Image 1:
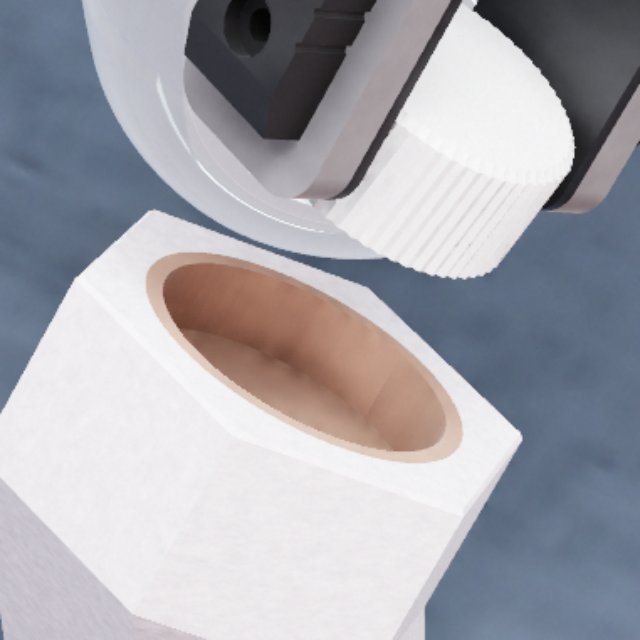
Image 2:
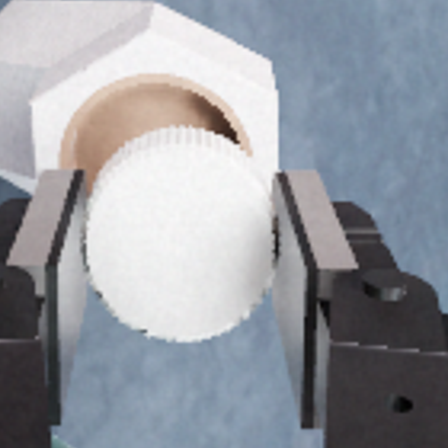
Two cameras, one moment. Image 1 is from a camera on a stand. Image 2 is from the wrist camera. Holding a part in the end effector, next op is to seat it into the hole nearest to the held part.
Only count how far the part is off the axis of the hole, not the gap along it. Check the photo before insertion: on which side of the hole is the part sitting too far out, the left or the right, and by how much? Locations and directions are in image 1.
The left, 2.9 mm
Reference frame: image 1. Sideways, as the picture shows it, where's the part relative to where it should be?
Too far left
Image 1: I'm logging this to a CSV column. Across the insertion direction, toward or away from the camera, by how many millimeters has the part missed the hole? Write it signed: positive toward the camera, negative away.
4.6
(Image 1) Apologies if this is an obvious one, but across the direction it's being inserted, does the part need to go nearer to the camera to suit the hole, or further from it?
further
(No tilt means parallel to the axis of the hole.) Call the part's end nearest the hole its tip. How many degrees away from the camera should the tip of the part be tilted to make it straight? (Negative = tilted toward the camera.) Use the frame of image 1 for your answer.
-7°
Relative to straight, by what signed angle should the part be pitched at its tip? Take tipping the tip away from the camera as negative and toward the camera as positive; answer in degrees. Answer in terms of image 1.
+7°
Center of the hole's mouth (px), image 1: x=305, y=356
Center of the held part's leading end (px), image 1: x=378, y=169
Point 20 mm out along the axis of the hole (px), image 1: x=395, y=197
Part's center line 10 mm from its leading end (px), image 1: x=432, y=99
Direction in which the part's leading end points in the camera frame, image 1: [-0.55, 0.70, 0.44]
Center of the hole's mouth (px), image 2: x=155, y=166
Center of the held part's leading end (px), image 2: x=180, y=219
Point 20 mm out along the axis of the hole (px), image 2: x=149, y=212
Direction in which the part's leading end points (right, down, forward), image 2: [0.04, -0.04, 1.00]
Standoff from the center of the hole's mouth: 23.4 mm
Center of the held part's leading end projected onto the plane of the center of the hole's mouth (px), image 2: x=184, y=164
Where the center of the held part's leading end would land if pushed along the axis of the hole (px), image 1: x=272, y=357
